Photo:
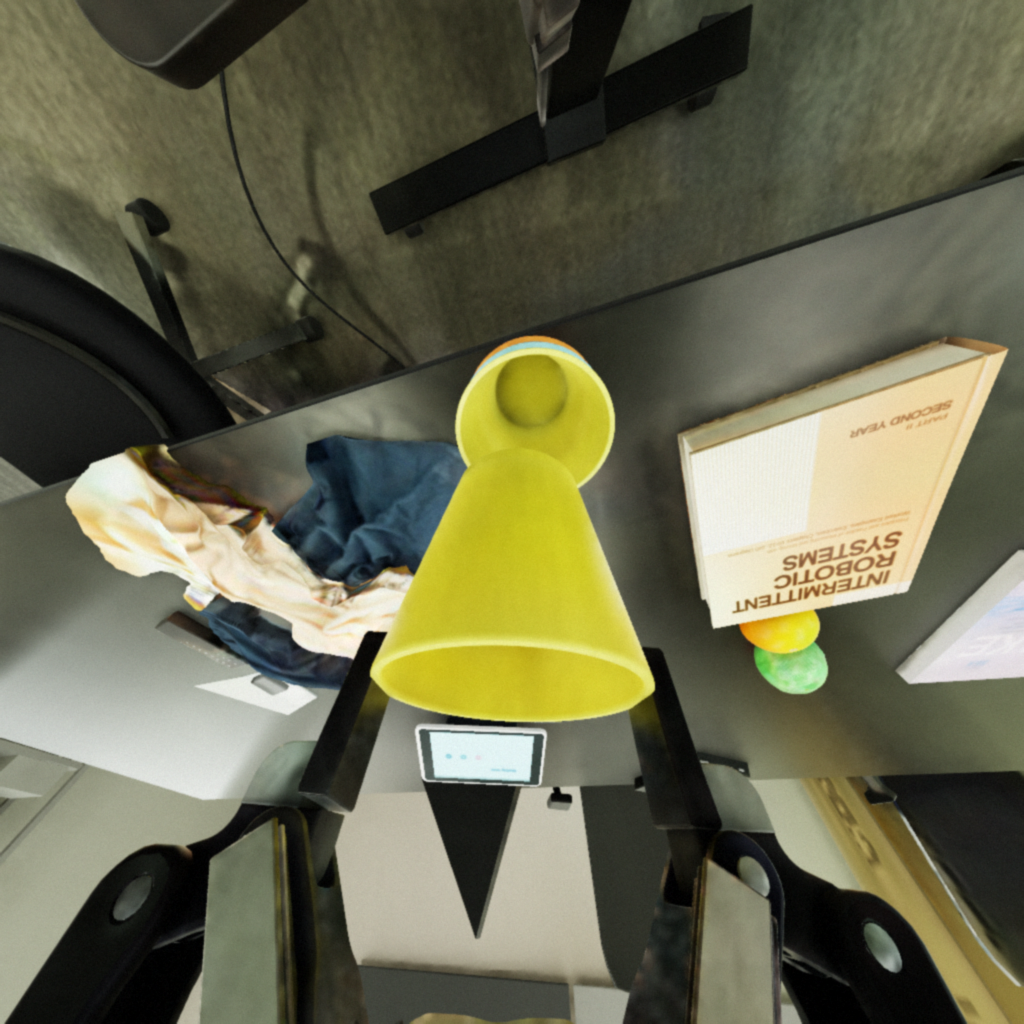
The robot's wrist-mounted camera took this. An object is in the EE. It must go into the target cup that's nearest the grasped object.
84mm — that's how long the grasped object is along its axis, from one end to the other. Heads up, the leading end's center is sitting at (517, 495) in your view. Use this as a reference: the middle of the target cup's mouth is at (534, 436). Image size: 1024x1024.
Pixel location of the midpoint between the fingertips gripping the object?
(513, 627)
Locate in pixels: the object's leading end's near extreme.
(515, 446)
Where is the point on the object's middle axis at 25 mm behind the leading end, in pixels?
(515, 535)
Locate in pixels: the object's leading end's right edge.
(576, 495)
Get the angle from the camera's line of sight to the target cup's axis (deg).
23
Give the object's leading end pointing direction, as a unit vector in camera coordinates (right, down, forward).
[0.04, -0.72, 0.69]
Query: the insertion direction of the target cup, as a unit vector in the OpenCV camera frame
[0.03, -0.59, 0.81]
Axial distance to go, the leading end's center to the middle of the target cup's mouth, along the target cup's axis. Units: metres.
0.0229 m
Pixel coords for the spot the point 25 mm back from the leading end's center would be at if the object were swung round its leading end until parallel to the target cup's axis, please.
(516, 528)
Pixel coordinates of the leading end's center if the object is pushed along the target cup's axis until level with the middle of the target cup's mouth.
(518, 472)
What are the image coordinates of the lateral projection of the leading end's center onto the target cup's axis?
(535, 457)
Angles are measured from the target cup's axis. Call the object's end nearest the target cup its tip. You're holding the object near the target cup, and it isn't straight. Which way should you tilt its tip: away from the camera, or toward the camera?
away
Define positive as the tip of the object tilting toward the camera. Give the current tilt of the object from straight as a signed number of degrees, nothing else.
10
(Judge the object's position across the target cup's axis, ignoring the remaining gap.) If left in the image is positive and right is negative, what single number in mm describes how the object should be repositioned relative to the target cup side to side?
-8.3 mm
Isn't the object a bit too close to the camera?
No
